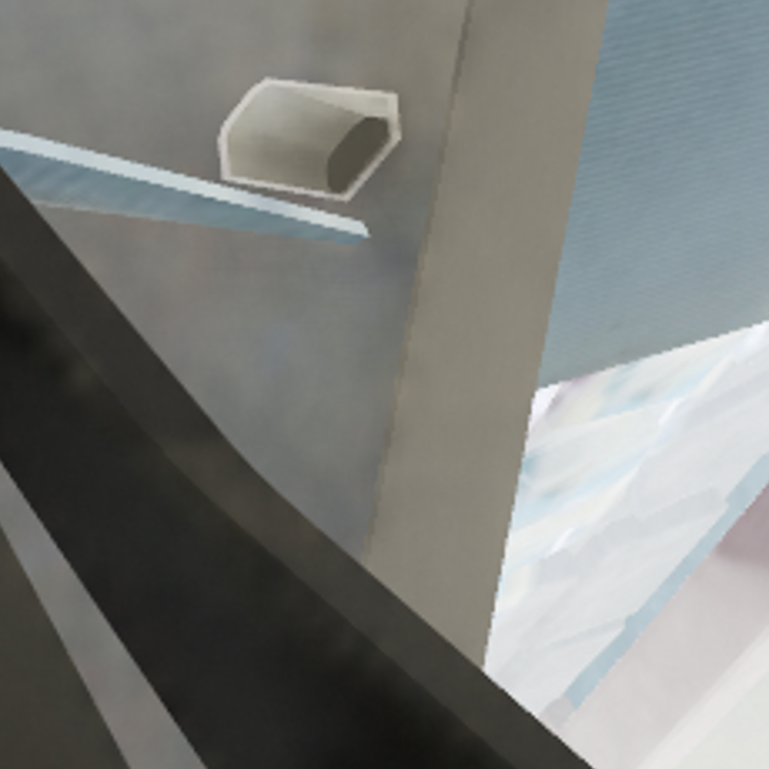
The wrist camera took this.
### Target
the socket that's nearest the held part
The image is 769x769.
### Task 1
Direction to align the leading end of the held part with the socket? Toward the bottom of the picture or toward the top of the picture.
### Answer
Up
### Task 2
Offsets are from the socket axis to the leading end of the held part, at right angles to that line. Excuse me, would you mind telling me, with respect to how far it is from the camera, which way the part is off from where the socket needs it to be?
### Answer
Too near the camera
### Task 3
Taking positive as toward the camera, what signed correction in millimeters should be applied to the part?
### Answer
-6.9 mm
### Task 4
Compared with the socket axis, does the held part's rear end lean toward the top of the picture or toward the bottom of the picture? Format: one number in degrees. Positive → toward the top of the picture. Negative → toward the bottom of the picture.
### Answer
-1
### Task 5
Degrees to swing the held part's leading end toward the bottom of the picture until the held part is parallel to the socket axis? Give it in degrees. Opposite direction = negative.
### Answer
+1
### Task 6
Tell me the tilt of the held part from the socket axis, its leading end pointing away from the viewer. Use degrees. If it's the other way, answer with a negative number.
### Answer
+6
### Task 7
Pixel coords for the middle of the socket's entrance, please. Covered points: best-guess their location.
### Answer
(306, 138)
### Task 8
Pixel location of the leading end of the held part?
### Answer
(317, 227)
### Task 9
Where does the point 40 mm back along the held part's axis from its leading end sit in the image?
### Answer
(41, 173)
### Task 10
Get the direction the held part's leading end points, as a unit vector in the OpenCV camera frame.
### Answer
[0.58, 0.11, 0.80]
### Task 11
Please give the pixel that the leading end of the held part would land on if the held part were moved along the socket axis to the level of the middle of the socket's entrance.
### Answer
(353, 236)
